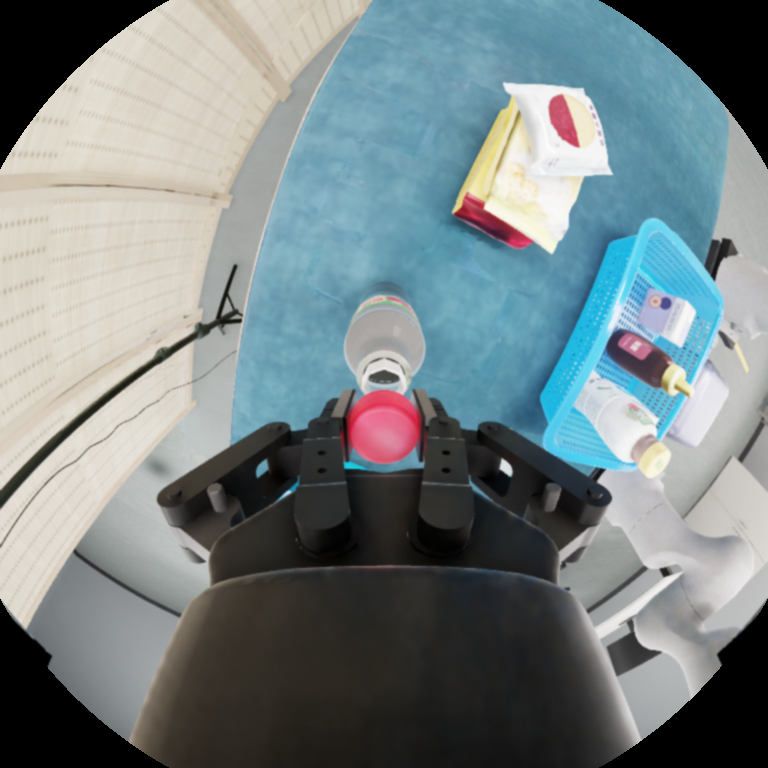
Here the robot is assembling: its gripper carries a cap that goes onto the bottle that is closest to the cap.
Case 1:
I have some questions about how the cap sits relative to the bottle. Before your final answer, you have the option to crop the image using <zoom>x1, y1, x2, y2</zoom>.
<zoom>320, 350, 440, 470</zoom>
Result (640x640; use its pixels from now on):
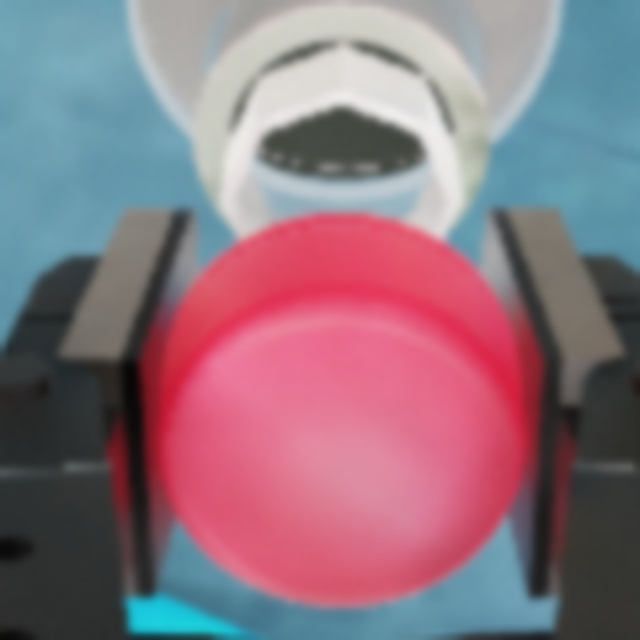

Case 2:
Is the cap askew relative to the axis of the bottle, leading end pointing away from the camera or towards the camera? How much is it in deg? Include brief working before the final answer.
Leading end at [341, 375]
10 mm back along its center line: [341, 430]
If it were straight, that would be at [340, 442]
The difference has a component of 12.0 px towards the camera
At about 9.91 px/mm, that's 12.0 / 9.91 = 1.2 mm
Its rear end leans asin(1.2 / 10) = 7° that way, so its leading end points away from the camera
So: Away, 7°

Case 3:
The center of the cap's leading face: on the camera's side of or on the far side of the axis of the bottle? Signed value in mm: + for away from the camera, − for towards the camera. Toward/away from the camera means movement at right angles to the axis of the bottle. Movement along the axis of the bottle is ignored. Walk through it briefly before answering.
Leading end at [341, 375], bottle at [340, 201]
Gap along the axis ≈ 31.9 mm
Pushed straight on, it lands at [343, 206]
Its miss has a component of 5.4 px away from the camera
Scale that way ≈ 8.52 px/mm
Offset = 5.4 / 8.52 = 0.6 mm
So: 0.6
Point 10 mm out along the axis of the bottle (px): [340, 247]
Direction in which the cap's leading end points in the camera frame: [0.00, -0.34, 0.94]
